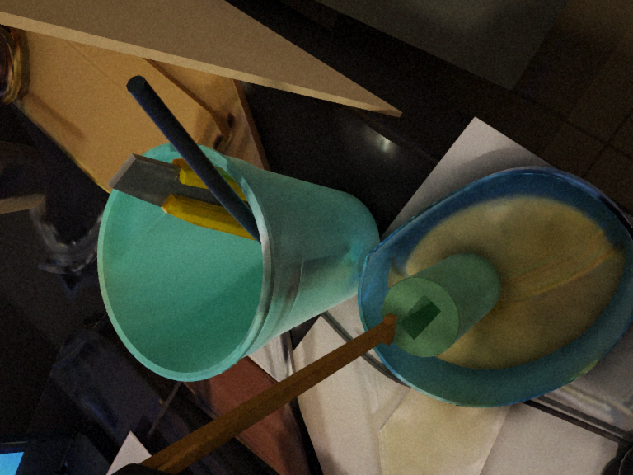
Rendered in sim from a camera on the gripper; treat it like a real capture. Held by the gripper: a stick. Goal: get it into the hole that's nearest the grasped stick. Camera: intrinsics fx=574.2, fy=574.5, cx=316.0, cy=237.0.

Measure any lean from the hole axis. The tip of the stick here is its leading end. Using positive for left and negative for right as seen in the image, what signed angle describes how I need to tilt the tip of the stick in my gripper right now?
5°
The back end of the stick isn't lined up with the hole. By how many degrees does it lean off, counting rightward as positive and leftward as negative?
-5°
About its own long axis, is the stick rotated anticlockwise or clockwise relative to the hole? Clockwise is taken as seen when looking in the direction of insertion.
Anticlockwise
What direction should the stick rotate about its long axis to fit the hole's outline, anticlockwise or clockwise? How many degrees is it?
29° clockwise
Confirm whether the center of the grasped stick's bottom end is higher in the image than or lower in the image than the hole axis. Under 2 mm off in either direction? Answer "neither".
Lower
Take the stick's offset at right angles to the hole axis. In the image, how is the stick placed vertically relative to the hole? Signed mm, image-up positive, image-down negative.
-4 mm
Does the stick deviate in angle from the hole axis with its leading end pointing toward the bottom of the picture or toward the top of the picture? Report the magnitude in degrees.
3° up
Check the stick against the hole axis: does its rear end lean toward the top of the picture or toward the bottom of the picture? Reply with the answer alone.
Down
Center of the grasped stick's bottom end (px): [391, 327]
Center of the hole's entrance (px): [419, 317]
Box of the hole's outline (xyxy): [397, 294, 441, 340]
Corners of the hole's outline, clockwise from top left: [424, 294], [441, 310], [413, 340], [397, 323]
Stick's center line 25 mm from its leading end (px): [352, 351]
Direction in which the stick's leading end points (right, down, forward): [0.58, -0.17, 0.80]
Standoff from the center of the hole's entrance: 3 mm
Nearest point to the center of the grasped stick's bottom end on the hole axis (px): [416, 319]
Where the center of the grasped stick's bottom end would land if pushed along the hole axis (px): [394, 325]
